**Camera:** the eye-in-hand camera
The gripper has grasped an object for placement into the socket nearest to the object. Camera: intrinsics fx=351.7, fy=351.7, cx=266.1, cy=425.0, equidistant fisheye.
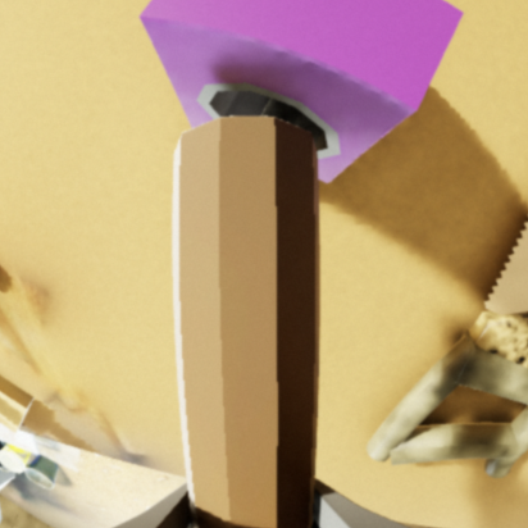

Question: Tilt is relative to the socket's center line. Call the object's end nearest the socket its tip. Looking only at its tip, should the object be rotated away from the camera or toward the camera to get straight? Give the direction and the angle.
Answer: Toward the camera, 12°
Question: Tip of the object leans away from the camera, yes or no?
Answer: Yes
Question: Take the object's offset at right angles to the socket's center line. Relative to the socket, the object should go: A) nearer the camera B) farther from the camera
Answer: B
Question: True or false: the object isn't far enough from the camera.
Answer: True
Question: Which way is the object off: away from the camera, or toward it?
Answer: toward
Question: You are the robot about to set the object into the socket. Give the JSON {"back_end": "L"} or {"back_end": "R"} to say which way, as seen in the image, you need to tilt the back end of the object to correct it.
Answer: {"back_end": "L"}
